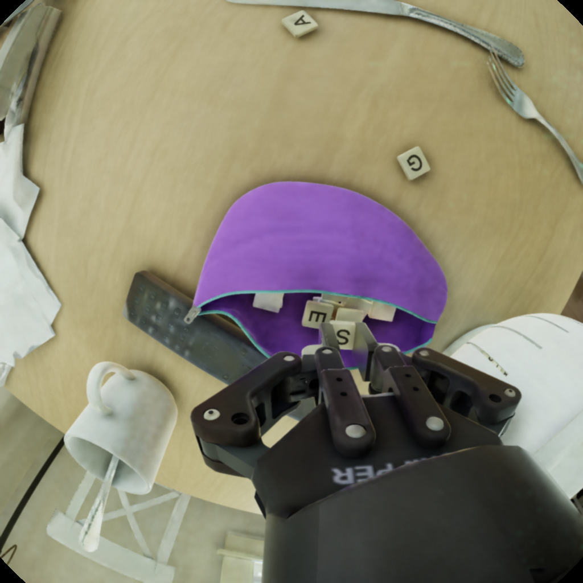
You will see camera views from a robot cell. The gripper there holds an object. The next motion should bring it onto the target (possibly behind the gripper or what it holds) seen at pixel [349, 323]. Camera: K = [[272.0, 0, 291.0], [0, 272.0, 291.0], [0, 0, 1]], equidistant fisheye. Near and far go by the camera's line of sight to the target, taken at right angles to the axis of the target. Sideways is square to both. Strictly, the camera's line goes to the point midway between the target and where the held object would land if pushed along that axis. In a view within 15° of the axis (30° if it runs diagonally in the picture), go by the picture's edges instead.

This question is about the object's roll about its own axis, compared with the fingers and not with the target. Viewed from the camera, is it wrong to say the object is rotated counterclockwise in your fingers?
Yes
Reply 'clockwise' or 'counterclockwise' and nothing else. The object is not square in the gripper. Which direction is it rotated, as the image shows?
clockwise
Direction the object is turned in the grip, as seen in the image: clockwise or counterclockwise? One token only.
clockwise
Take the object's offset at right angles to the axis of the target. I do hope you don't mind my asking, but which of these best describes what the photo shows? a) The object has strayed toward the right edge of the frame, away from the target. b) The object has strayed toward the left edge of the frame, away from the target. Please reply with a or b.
b
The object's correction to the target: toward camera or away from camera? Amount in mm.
Away from camera, 4.6 mm.
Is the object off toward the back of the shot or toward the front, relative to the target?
Toward the front
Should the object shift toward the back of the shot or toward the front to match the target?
Toward the back
